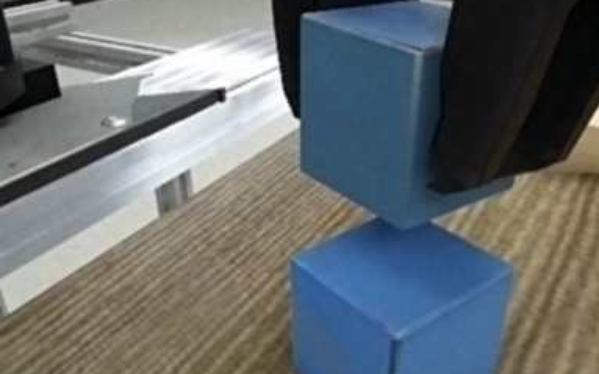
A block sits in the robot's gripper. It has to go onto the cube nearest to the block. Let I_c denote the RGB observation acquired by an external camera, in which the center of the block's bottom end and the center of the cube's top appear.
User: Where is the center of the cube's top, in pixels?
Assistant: (399, 260)
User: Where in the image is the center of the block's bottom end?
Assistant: (405, 179)
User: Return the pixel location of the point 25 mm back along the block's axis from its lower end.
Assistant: (418, 47)
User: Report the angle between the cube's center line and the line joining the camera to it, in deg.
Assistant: 56°
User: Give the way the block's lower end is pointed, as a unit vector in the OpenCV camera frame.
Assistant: [-0.04, 0.86, 0.50]
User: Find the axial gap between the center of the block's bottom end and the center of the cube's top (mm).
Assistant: 9.3 mm
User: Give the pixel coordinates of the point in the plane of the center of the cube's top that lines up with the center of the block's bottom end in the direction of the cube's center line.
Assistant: (401, 221)
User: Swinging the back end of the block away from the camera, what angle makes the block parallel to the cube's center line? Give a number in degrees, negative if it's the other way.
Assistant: -1
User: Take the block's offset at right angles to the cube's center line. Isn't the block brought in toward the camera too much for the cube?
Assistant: No
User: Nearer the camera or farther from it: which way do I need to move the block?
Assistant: Nearer the camera.
